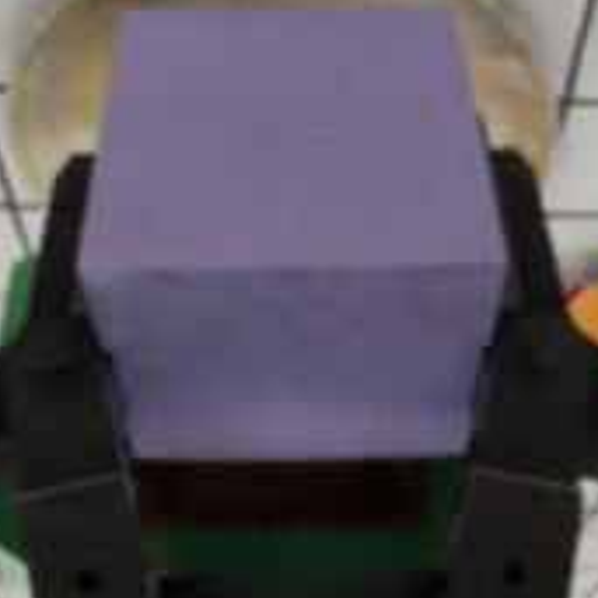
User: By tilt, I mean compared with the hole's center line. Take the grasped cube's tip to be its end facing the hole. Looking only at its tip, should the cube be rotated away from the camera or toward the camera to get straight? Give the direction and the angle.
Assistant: Away from the camera, 2°

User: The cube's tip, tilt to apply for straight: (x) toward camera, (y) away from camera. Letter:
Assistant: y

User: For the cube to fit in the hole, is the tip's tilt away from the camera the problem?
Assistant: No

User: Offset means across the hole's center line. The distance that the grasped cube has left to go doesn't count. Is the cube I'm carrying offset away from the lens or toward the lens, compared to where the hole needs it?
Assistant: It's offset away from the lens.

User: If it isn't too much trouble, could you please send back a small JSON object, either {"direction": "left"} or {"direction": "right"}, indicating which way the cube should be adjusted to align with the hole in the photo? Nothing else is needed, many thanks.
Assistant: {"direction": "left"}

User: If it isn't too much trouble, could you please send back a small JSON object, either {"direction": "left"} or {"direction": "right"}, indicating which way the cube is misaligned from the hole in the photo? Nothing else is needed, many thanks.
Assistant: {"direction": "right"}

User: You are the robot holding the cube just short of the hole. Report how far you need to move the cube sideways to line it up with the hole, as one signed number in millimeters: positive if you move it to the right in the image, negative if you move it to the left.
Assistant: -8.0 mm
